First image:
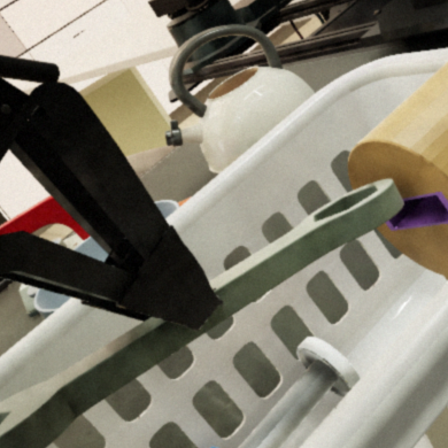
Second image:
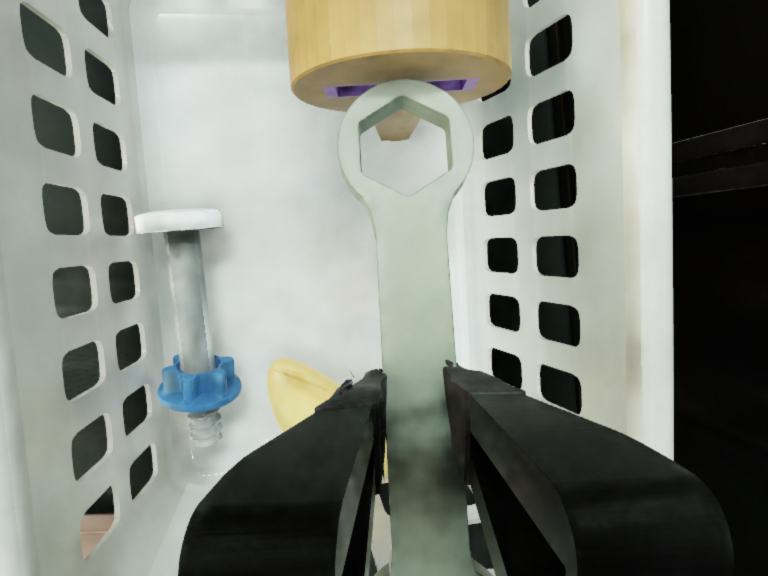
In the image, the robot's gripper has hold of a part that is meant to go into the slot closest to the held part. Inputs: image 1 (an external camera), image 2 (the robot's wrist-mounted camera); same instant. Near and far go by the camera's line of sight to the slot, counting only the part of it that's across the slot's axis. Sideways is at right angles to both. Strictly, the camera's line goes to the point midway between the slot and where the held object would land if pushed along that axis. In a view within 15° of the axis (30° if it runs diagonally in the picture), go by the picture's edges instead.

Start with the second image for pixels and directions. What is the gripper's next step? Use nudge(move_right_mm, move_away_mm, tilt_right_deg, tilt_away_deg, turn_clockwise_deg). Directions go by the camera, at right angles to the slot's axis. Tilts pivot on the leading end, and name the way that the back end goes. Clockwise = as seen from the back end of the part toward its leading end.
nudge(-0.3, 12.6, 0, 11, -1)
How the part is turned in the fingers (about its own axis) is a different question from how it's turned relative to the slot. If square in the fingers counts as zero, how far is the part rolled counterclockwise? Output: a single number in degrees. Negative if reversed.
-0.1
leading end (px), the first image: (389, 190)
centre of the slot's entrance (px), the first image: (414, 212)
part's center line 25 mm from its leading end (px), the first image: (337, 223)
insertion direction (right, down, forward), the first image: [0.65, -0.62, 0.44]
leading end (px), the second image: (401, 86)
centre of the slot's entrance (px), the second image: (400, 88)
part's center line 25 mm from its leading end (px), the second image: (406, 173)
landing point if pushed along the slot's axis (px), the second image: (400, 76)
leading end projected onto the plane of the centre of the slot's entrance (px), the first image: (394, 185)
